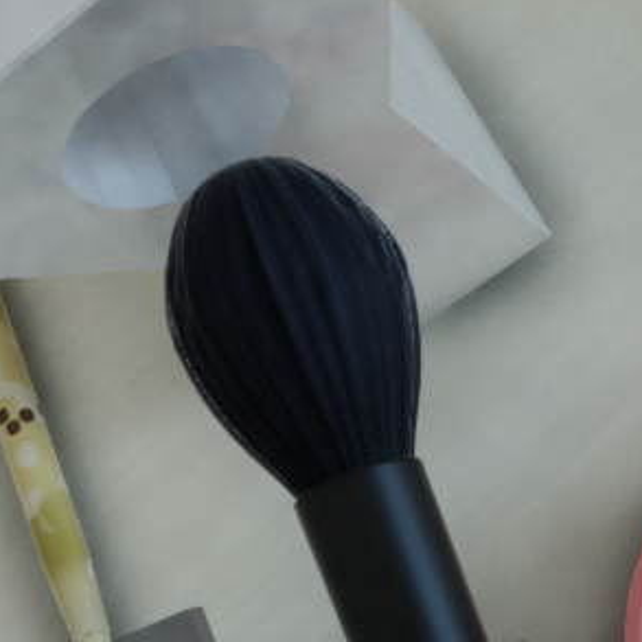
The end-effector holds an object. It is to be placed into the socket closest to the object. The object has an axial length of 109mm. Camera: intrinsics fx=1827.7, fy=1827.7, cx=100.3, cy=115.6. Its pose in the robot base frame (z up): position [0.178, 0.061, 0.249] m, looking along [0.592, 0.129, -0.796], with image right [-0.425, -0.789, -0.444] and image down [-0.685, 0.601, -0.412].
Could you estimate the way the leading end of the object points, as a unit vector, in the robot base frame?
[0.96, -0.23, 0.17]
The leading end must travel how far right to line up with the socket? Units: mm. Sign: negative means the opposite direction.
-4.0
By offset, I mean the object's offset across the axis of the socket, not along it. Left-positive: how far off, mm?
-4.0 mm
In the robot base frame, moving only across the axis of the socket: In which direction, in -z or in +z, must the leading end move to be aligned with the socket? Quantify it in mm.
+z, 6.2 mm
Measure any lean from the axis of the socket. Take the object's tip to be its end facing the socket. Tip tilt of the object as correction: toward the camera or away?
As correction, the tip should be tilted 11.1° away from the camera.
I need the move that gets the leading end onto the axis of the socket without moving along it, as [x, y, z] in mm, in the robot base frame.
[0.3, 2.9, 6.2]
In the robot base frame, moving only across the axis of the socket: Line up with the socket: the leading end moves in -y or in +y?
+y
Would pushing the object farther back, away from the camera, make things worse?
Yes
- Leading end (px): x=236, y=169
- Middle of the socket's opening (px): x=178, y=130
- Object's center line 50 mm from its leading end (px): x=398, y=590
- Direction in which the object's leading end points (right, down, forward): [-0.31, -0.86, 0.40]
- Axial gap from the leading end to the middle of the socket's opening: 4.8 mm
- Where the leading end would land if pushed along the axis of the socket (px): x=220, y=138
